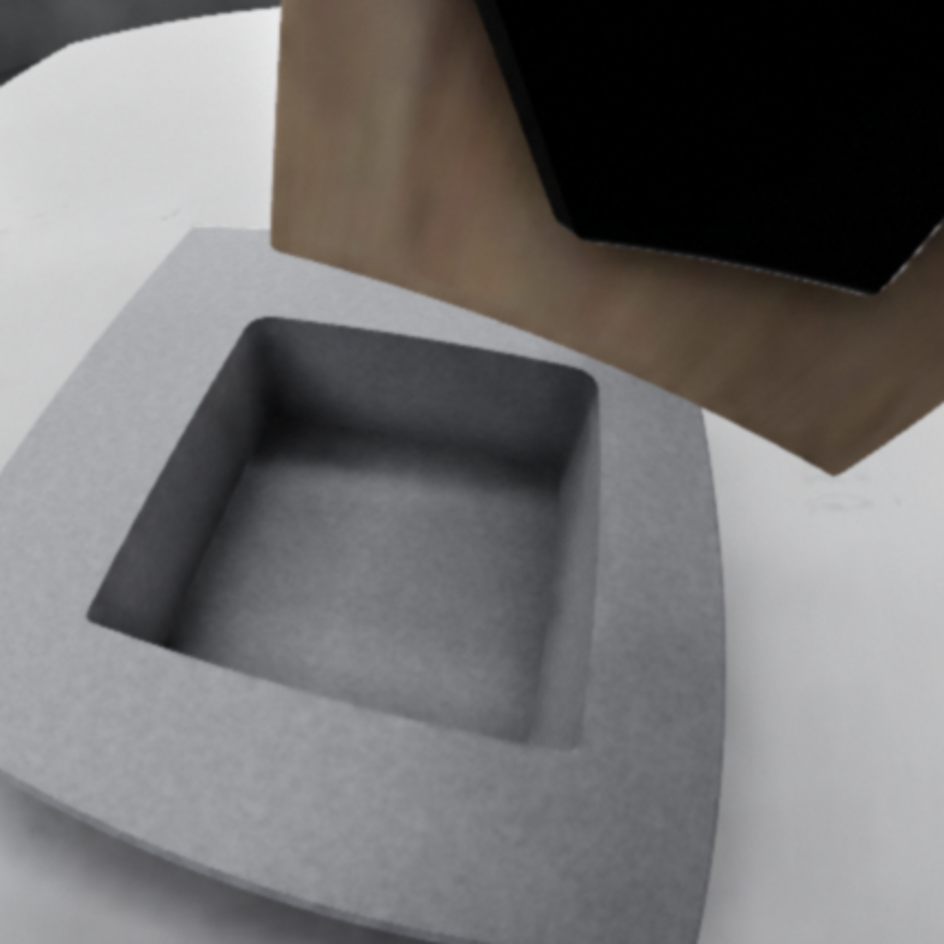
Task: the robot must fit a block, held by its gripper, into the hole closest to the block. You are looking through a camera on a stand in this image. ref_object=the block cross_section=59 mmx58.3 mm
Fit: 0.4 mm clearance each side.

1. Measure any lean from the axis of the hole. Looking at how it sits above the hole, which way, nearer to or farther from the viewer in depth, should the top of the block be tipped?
Away from the viewer

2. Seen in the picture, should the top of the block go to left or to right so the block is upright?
left

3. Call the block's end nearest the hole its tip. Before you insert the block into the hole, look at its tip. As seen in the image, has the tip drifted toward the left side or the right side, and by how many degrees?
The left side, 12 degrees

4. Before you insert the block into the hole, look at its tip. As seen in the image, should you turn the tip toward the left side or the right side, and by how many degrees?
The right side, 12 degrees

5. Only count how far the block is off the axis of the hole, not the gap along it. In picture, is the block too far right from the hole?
Yes

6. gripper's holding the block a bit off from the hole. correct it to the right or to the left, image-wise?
to the left

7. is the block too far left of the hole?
no

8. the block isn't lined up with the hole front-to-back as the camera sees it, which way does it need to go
forward, toward the camera

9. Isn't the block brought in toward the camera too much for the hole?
No
